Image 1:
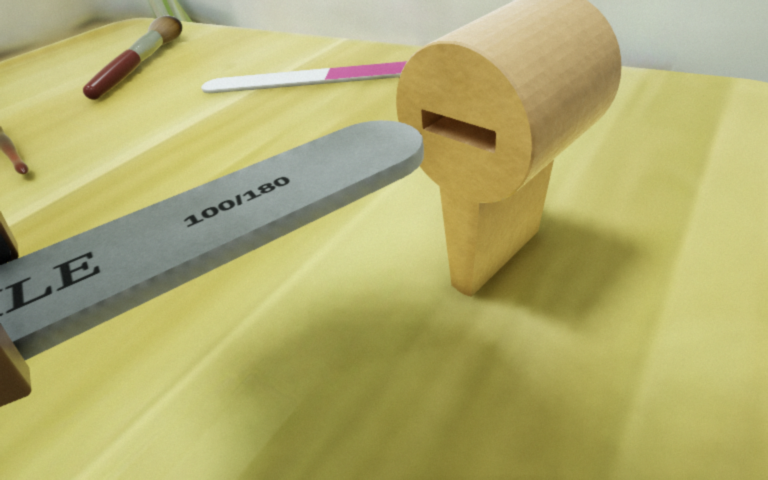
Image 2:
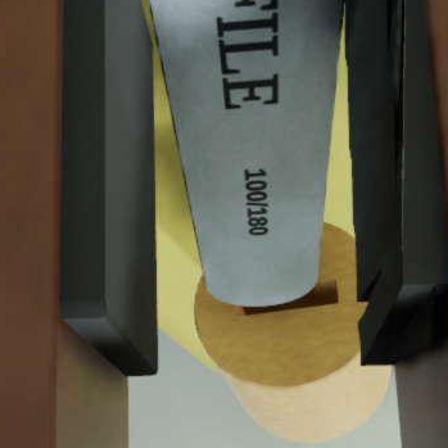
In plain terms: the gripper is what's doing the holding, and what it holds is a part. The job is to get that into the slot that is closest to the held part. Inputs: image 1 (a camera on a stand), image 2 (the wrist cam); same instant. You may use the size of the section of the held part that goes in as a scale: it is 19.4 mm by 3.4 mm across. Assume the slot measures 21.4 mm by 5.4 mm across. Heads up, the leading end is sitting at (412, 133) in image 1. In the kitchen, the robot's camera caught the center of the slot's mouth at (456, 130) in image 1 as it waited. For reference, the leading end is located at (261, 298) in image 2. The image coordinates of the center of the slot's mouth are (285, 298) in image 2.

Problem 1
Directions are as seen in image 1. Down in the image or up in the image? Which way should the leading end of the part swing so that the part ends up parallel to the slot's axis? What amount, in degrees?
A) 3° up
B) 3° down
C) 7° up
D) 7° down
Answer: C

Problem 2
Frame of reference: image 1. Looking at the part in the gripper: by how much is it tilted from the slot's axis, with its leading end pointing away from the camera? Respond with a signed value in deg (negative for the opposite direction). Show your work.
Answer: If it were straight, the part would be seen about 51° from end-on
It's seen about 58° from end-on
Its tail end leans 58 - 51 = 7° away from the camera, so its leading end points toward the camera
Final answer: -7

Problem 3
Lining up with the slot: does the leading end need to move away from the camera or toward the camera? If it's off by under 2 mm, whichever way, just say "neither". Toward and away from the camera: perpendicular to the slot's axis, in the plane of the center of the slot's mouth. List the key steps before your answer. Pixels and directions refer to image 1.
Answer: Image 1: leading end at (412, 133), slot at (456, 130)
Image 2: leading end at (261, 298), slot at (285, 298)
Let g be the gap along the axis, d the offset away from image 1's camera, and s the offset downward in image 1
s ≈ -4.5 mm
In image 1 it looks 7.5 mm out along the axis: 0.73 g + 0.69 d + 0.02 s = 7.5
In image 2 it looks -4.1 mm across the axis (right is positive): 0.91 d - 0.42 s = -4.1
Solving: g = 16.6 mm, d = -6.6 mm
Final answer: Away
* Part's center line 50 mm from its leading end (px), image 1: (160, 244)
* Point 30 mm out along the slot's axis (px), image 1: (362, 193)
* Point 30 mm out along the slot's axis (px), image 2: (258, 224)
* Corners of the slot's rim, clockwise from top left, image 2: (234, 293), (336, 279), (338, 303), (235, 316)
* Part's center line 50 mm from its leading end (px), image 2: (253, 137)
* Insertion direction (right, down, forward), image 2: [0.24, 0.41, 0.88]
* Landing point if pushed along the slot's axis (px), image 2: (277, 333)
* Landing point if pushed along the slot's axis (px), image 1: (464, 101)
